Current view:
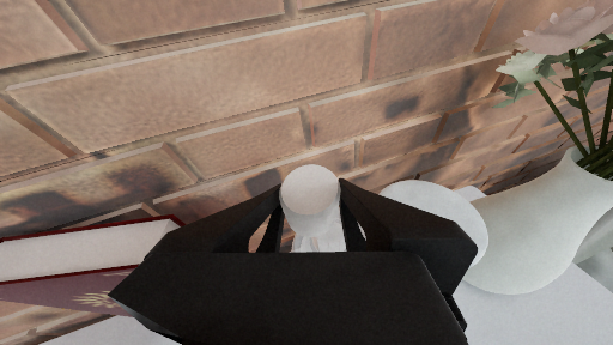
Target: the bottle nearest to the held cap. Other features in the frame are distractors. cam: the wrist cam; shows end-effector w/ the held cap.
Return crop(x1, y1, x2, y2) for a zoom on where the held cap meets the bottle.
crop(250, 140, 380, 270)
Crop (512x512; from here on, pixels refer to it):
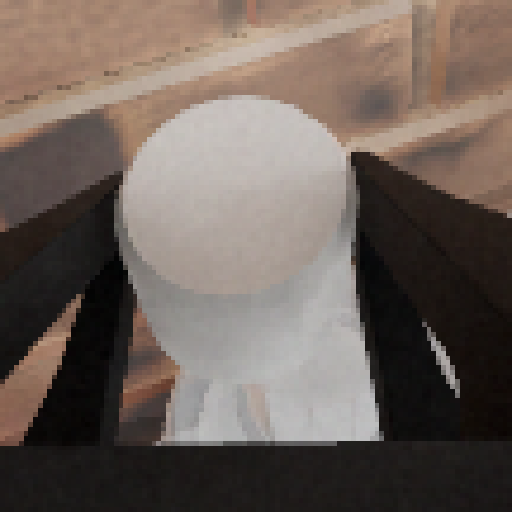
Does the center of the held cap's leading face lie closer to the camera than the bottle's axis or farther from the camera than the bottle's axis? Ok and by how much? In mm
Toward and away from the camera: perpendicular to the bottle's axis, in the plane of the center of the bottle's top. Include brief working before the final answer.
Lower end at (244, 276), bottle at (311, 327)
Gap along the axis ≈ 19.9 mm
Pushed straight on, it lands at (254, 330)
Its miss has a component of 3.3 px farther from the camera
Scale that way ≈ 4.7 px/mm
Offset = 3.3 / 4.7 = 0.7 mm
Final answer: 0.7 mm farther
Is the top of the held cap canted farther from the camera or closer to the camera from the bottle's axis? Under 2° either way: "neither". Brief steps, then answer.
Lower end at (244, 276)
20 mm back along its center line: (237, 220)
If it were straight, that would be at (231, 208)
The difference has a component of 11.7 px closer to the camera
At about 5.19 px/mm, that's 11.7 / 5.19 = 2.3 mm
Its top leans asin(2.3 / 20) = 7° that way, so its lower end points farther from the camera
Final answer: Closer
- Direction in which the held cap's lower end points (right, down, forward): [0.08, 0.60, 0.79]
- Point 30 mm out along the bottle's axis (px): (305, 239)
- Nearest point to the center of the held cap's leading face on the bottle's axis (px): (307, 272)
